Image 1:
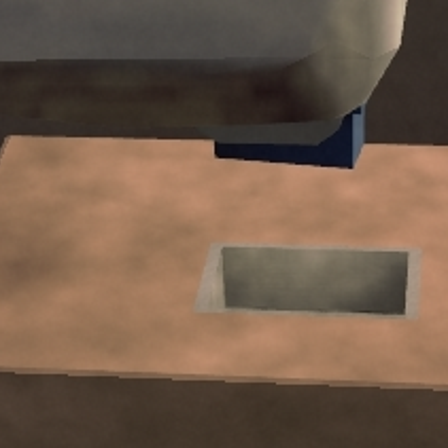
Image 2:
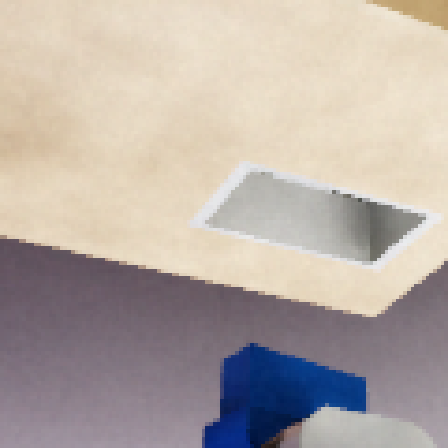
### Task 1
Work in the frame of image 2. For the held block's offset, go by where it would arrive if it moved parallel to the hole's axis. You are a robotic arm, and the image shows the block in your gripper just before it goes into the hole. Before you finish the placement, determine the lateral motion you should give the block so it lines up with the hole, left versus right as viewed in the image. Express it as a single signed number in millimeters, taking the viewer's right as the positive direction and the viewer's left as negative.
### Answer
+3 mm

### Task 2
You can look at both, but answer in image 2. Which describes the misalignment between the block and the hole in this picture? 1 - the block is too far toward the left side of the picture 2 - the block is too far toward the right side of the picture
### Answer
1

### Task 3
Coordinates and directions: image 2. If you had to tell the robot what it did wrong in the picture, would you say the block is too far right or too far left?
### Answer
I'd say it's too far left.

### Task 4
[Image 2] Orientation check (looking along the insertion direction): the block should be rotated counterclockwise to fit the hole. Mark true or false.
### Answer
True

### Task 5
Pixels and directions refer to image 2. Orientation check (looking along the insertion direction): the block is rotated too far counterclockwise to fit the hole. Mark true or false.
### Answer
False
